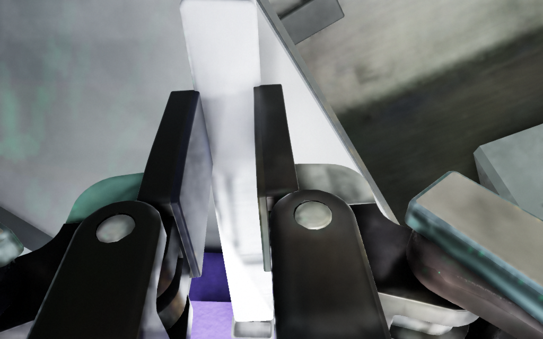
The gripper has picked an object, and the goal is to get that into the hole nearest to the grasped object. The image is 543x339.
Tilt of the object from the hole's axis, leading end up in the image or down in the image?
Down
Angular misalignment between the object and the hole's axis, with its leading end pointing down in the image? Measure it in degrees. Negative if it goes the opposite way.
17
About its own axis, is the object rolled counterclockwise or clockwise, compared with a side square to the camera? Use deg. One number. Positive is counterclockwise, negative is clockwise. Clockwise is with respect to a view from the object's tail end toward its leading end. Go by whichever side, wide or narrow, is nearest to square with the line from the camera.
-4
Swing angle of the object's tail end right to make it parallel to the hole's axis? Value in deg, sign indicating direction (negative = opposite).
4
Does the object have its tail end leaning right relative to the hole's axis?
No
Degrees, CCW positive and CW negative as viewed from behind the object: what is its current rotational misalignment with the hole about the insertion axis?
5°
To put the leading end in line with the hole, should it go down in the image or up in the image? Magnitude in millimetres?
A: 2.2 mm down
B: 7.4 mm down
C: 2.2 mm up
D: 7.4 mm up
A
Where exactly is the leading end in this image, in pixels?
(254, 313)
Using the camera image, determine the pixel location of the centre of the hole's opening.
(252, 327)
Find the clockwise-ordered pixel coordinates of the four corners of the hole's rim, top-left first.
(234, 316), (271, 317), (271, 338), (233, 337)
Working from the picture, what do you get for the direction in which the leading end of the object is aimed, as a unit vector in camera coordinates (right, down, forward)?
[0.03, 0.78, 0.63]
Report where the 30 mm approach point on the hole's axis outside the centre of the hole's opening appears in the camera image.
(253, 311)
